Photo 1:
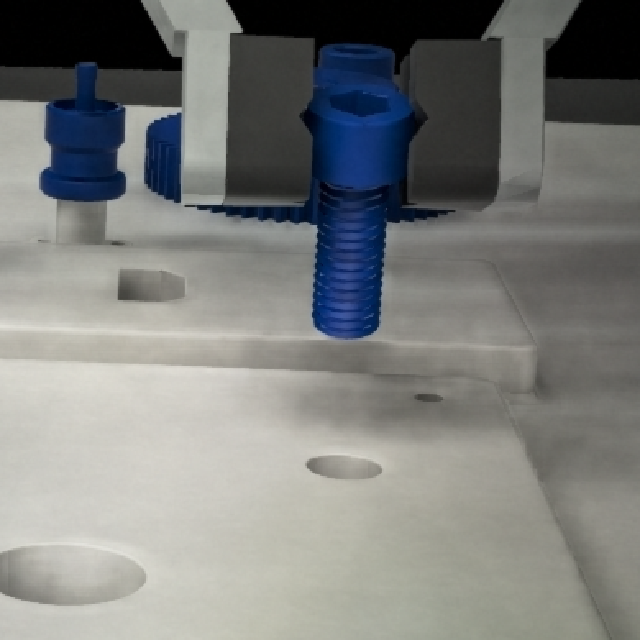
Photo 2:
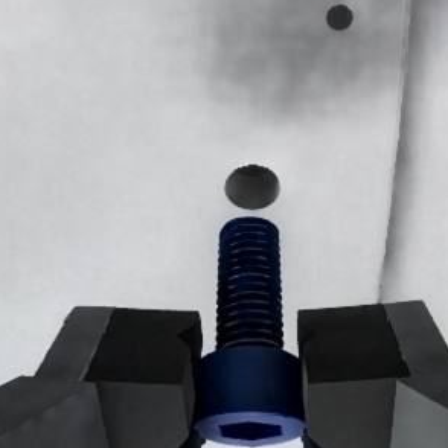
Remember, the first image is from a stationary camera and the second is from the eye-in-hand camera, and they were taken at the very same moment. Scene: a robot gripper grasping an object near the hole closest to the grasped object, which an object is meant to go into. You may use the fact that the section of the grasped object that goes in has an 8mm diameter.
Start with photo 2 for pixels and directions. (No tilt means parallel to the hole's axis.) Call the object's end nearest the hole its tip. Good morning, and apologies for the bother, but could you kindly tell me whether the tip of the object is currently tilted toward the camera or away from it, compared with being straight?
Toward
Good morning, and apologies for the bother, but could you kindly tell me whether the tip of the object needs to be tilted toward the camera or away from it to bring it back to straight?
Away
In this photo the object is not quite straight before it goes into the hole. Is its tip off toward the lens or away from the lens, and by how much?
Toward the lens, 11°
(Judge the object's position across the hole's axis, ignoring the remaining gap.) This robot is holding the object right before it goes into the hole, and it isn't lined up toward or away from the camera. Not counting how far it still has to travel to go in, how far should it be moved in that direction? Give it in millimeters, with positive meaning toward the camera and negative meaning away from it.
-5 mm
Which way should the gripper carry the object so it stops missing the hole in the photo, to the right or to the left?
It should carry it to the right.
